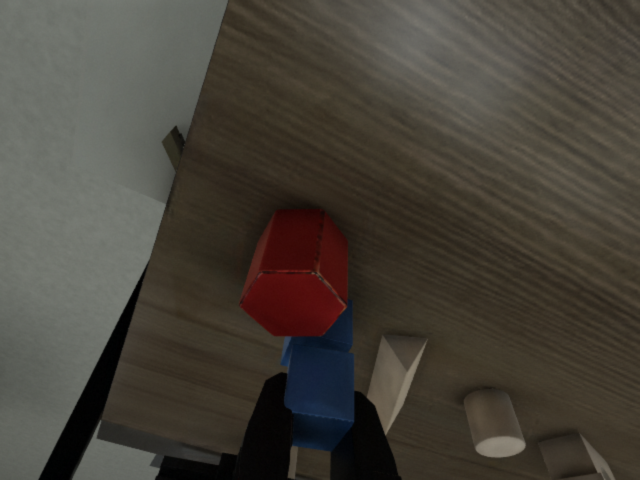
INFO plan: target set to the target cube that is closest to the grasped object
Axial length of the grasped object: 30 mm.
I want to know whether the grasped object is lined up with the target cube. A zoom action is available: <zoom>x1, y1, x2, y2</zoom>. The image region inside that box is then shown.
<zoom>230, 270, 420, 460</zoom>
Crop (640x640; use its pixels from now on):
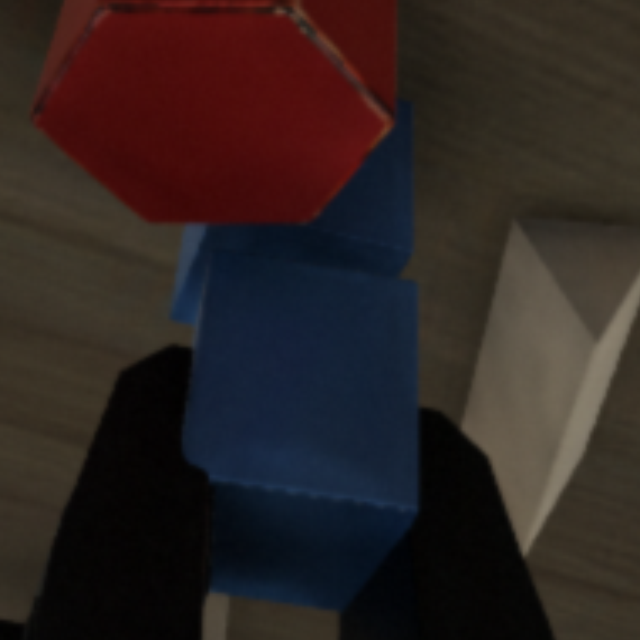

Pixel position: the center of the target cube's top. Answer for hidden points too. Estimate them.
(286, 288)

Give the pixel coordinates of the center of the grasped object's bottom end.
(298, 323)

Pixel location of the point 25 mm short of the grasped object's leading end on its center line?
(282, 509)

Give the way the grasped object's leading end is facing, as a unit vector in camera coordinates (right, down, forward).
[0.07, -0.62, 0.78]

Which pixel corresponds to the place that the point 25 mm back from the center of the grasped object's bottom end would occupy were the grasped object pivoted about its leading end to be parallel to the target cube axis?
(283, 509)

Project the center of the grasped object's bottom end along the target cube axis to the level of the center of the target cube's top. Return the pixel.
(303, 252)

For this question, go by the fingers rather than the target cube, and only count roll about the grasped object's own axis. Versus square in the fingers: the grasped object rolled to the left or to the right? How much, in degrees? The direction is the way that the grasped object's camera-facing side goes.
Left, 7.4 deg

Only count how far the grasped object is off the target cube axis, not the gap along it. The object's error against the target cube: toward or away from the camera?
Toward

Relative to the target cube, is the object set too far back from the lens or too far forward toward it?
Too far forward toward the lens, 9.0 mm.

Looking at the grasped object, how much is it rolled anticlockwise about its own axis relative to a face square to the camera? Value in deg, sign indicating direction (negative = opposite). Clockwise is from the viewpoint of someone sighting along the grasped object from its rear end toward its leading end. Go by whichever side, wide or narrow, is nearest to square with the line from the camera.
-6.7

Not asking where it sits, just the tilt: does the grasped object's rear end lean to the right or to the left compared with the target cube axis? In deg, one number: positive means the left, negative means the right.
0.3

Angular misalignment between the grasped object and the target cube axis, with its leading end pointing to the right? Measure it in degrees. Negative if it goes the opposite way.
0.3

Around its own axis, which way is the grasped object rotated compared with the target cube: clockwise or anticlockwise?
Anticlockwise

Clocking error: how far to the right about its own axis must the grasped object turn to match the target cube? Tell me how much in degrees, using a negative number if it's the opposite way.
6.9

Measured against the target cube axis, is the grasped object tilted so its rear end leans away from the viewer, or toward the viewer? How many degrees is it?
Toward, 0.1 deg
